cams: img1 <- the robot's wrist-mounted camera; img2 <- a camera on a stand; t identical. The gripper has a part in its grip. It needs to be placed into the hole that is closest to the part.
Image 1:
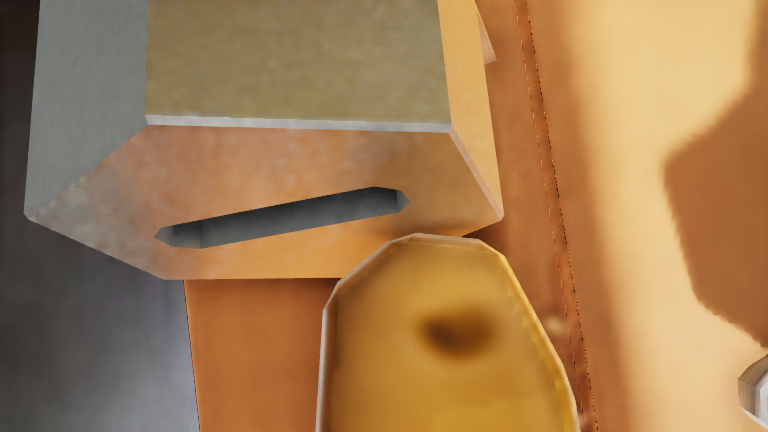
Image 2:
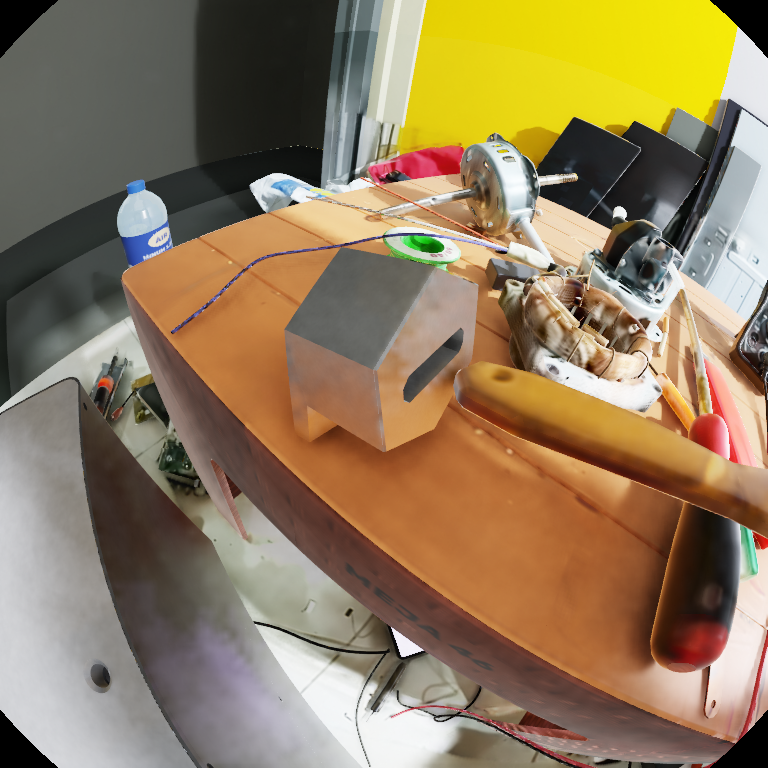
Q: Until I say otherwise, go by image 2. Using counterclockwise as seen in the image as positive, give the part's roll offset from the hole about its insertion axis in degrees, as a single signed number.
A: -13
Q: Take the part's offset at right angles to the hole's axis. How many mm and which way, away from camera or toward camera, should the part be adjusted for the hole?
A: 17.0 mm toward the camera.
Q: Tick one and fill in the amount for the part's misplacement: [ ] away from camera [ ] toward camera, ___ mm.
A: Away from camera, 17.0 mm
